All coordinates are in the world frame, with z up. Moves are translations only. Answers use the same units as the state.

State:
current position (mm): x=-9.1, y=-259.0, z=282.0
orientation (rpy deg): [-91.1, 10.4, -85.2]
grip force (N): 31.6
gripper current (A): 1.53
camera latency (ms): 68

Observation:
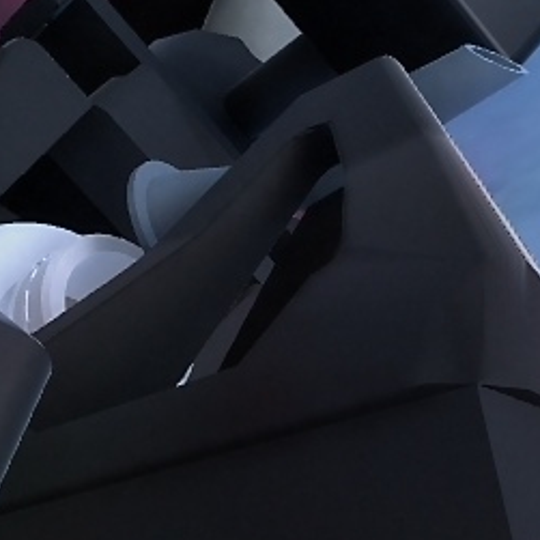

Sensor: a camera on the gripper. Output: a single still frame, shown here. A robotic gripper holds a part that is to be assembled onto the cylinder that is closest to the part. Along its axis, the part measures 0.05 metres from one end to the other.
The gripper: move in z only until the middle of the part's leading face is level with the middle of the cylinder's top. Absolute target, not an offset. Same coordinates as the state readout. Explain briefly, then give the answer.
Now at x=-9.1, y=-259.0, z=282.0
Move by x=0.0, y=0.0, z=-8.5
x: -9.1 + 0.0 = -9.1
y: -259.0 + 0.0 = -259.0
z: 282.0 - 8.5 = 273.5
Answer: x=-9.1, y=-259.0, z=273.5
